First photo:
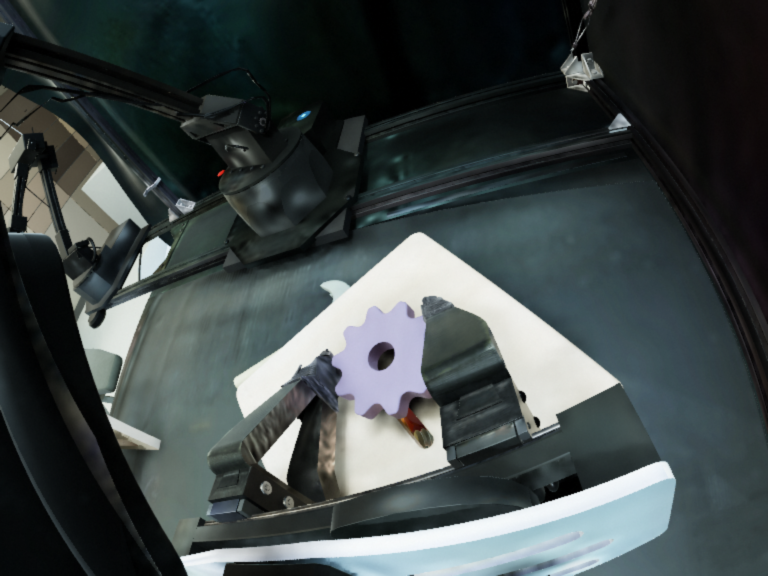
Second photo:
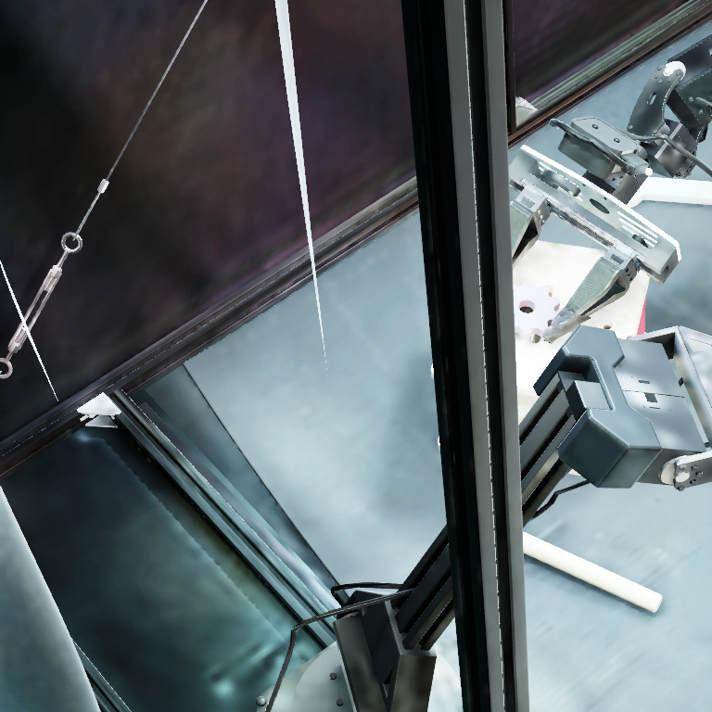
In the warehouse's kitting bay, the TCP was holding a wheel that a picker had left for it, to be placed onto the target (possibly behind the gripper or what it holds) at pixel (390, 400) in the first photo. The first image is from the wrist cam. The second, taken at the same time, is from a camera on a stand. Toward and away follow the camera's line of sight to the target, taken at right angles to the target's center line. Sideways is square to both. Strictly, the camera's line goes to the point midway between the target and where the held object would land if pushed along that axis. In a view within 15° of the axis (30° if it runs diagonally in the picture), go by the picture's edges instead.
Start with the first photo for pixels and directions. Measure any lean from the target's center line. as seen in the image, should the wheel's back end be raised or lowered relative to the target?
it should be raised.
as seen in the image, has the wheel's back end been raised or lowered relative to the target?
it's been lowered.
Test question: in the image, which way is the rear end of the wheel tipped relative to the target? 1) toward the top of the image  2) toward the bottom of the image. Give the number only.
2
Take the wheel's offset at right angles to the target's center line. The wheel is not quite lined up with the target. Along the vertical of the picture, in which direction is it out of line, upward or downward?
Upward
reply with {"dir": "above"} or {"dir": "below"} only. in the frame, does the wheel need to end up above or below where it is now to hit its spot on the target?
{"dir": "below"}
